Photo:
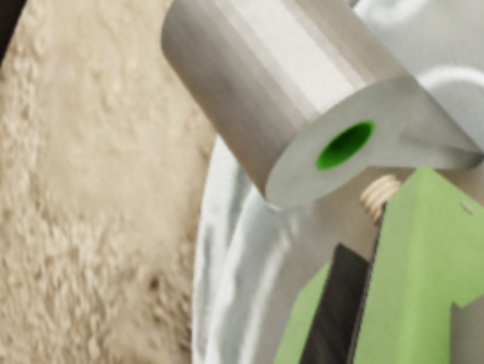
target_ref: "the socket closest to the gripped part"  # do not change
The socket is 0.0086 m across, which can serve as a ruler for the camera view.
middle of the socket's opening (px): [345, 145]
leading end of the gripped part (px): [377, 188]
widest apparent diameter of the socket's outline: 63 px
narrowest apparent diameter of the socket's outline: 23 px
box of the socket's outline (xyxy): [319, 123, 371, 167]
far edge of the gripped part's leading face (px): [381, 194]
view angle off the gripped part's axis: 71°
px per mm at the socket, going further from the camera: 2.7
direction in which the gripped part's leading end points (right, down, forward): [-0.57, -0.70, 0.43]
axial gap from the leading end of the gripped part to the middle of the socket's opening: 8.7 mm
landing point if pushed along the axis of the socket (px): [336, 137]
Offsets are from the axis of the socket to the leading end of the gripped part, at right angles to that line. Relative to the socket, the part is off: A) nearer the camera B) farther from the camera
A
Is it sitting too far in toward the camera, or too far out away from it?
Too far in toward the camera
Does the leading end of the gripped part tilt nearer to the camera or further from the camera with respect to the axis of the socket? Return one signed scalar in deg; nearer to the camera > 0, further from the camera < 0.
-3
